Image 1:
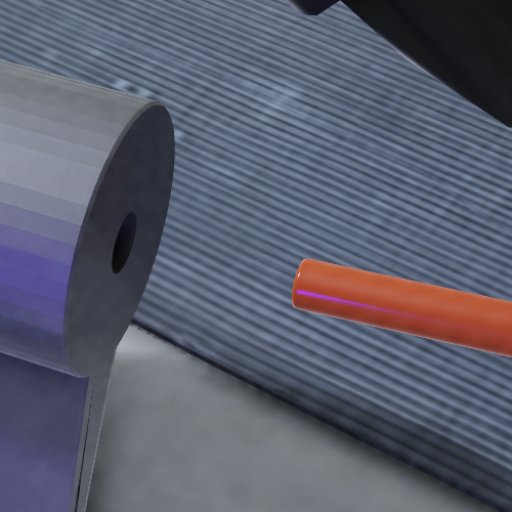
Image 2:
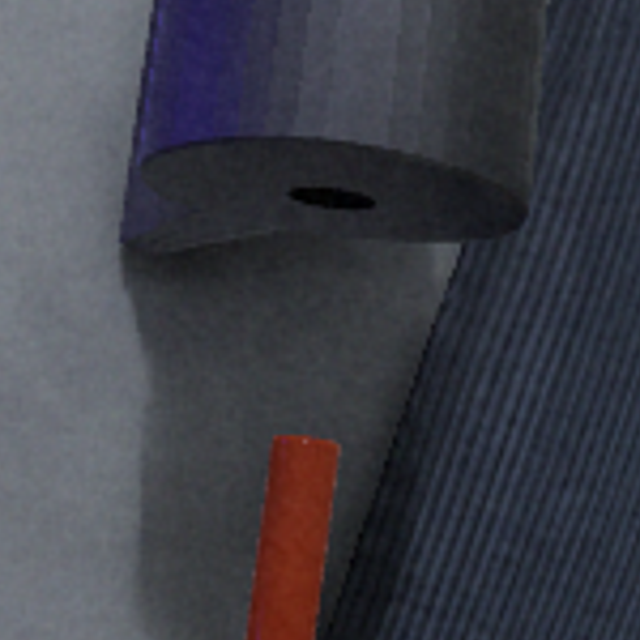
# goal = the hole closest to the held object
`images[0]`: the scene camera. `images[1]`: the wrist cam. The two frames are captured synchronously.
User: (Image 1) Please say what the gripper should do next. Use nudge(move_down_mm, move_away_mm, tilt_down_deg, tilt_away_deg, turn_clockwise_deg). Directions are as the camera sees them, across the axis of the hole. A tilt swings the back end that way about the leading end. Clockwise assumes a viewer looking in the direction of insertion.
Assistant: nudge(1.8, 1.8, 4, 7, 0)
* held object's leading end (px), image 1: [300, 283]
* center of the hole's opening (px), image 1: [124, 242]
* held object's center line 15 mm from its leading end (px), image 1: [388, 302]
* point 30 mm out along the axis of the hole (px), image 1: [290, 291]
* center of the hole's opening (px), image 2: [332, 198]
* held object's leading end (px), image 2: [306, 441]
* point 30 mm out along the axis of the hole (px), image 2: [304, 429]
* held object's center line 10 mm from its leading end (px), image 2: [295, 521]
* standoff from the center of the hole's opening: 31.4 mm
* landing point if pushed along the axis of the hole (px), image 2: [336, 194]
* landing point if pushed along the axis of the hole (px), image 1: [124, 231]
